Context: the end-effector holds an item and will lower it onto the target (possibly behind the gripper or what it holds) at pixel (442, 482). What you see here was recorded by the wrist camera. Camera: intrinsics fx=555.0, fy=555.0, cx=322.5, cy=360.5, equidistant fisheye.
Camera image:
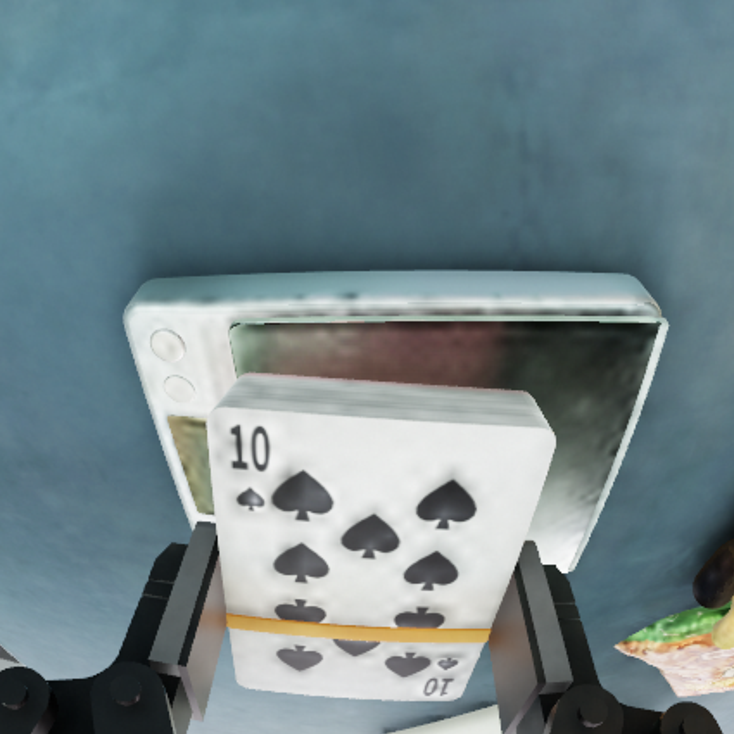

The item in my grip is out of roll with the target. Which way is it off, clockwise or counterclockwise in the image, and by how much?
Clockwise, by 5°.

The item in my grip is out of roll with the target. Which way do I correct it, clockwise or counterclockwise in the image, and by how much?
Counterclockwise, by 5°.

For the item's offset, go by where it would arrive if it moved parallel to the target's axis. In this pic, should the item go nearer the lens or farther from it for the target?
Farther

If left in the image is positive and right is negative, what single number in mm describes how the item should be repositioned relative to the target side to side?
-18.6 mm

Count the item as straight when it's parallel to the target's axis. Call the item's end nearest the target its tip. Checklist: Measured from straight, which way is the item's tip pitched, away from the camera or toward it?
The tip is pitched 9° away from the camera.

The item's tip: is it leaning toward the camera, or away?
away

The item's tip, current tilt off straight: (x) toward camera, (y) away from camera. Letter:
y
